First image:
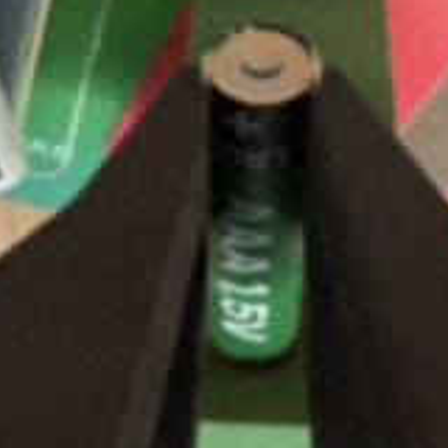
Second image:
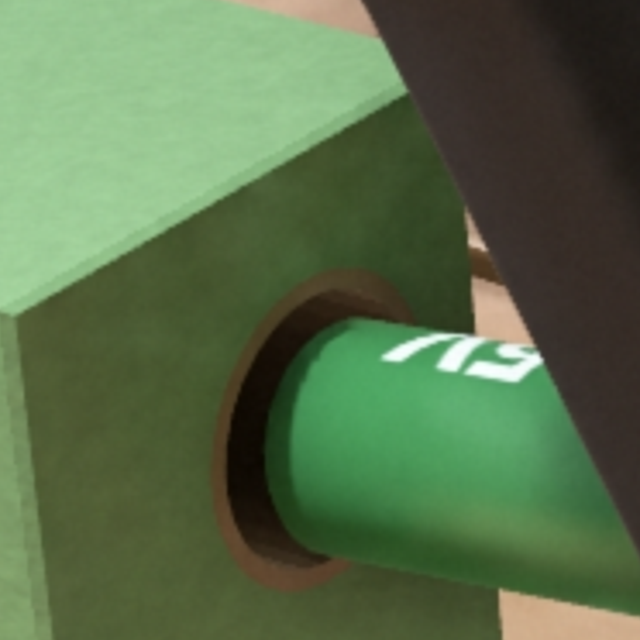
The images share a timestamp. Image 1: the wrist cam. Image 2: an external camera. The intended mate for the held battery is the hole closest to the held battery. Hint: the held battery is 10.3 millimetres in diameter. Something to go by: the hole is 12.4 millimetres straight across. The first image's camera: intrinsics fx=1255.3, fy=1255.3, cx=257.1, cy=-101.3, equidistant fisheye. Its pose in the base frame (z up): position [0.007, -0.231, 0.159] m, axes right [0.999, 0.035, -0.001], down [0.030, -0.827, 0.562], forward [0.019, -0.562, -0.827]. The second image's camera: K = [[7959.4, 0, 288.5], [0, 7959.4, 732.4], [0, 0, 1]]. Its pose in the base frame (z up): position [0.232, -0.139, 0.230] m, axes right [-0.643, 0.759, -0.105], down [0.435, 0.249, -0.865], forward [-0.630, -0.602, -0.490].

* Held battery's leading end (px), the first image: x=251, y=323
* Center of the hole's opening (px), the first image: x=254, y=328
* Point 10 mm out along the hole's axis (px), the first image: x=258, y=274
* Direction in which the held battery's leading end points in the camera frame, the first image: [-0.02, 0.77, 0.64]
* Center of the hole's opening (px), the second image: x=320, y=429
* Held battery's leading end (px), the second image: x=335, y=435
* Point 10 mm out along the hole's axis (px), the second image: x=501, y=483
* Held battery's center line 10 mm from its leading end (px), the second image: x=515, y=468
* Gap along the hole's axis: 0.5 mm
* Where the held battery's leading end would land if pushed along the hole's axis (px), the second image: x=326, y=432
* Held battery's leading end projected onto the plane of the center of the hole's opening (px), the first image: x=251, y=326
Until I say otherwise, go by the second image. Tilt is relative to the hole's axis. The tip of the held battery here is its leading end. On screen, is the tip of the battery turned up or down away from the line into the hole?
down
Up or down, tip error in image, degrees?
Down 5°
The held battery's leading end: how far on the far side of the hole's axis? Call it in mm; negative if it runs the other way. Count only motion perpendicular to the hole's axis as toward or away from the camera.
0.5
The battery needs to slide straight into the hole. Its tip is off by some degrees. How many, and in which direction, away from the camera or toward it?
2 degrees, away from the camera.
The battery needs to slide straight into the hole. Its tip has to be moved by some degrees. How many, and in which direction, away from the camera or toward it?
2 degrees, toward the camera.
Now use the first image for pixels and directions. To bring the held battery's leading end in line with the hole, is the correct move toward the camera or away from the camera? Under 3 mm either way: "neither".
neither
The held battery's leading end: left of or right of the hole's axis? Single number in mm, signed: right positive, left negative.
-0.4
